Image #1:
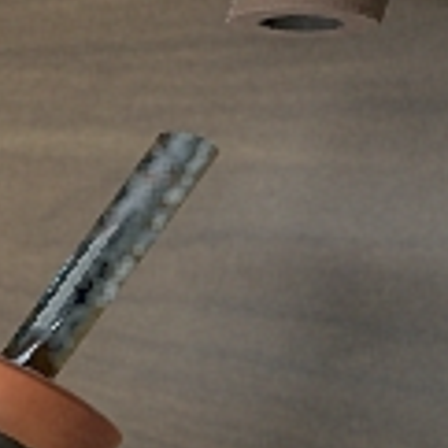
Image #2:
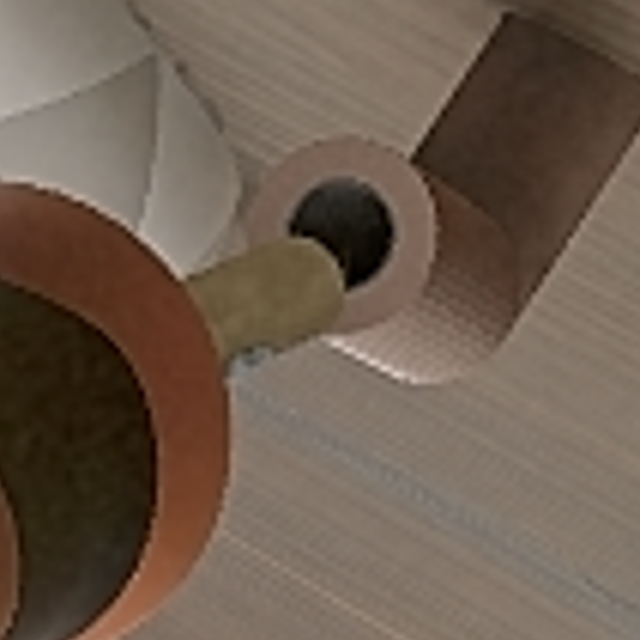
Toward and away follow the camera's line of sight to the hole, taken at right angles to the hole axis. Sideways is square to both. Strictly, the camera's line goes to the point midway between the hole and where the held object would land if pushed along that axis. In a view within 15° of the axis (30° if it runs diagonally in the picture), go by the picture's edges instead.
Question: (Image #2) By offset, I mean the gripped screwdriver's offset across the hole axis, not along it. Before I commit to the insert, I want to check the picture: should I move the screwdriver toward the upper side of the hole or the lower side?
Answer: Move it toward the upper side in the picture.
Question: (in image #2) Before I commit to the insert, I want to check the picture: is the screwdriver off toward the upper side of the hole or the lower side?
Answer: It's off toward the lower side in the picture.
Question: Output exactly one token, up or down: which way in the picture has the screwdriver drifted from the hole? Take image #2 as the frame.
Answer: down
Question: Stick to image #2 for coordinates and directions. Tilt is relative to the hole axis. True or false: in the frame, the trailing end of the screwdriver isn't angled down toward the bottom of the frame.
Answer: False
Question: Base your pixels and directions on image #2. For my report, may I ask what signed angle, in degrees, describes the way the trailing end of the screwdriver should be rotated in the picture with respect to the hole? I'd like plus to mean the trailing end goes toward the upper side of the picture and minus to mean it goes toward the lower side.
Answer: +19°
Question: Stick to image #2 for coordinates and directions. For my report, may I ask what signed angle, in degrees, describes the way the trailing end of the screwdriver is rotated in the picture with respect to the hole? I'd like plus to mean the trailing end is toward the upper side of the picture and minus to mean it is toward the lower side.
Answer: -19°
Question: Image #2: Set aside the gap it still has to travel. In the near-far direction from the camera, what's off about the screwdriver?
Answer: It's too near the camera.
